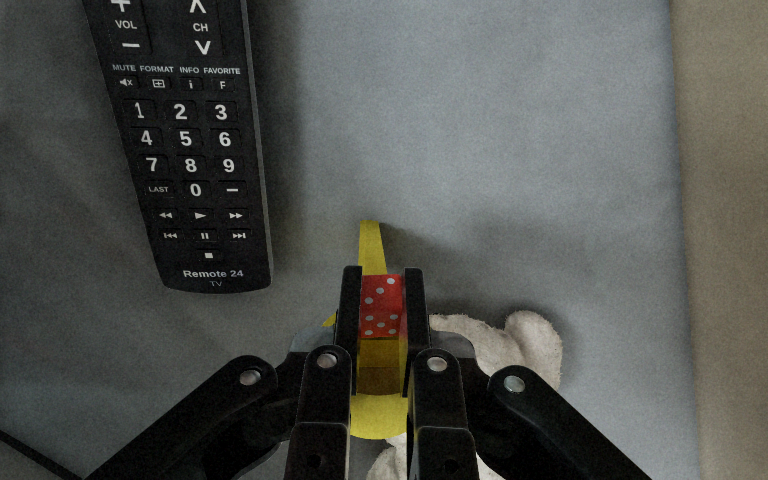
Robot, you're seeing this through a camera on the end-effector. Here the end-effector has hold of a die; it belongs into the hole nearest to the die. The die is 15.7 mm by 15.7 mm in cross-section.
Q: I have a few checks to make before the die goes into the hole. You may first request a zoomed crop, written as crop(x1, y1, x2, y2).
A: crop(290, 250, 430, 390)
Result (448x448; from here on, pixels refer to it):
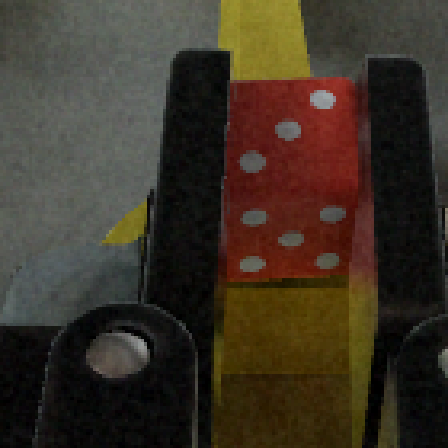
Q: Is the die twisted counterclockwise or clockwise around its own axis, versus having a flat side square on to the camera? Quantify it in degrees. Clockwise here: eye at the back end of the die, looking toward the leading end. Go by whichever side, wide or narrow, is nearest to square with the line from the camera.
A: 7.9 deg counterclockwise
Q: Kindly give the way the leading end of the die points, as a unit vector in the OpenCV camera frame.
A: [-0.05, 0.72, 0.69]
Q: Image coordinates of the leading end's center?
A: (282, 223)
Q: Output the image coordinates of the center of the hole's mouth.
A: (279, 299)
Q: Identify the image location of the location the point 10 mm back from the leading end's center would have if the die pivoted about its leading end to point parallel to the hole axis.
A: (286, 155)
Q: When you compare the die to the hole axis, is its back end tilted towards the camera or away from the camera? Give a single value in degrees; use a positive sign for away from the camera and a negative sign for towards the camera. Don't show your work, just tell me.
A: -7.9
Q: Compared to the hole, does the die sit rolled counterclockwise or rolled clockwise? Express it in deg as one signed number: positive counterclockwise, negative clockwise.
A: 2.3
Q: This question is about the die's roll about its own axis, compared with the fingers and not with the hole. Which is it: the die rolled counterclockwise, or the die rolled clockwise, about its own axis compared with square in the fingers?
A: counterclockwise
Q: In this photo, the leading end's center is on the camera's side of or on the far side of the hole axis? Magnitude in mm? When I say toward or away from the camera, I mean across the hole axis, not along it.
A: 2.3 mm to the far side
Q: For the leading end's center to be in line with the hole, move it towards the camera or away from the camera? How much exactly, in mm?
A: 2.3 mm towards
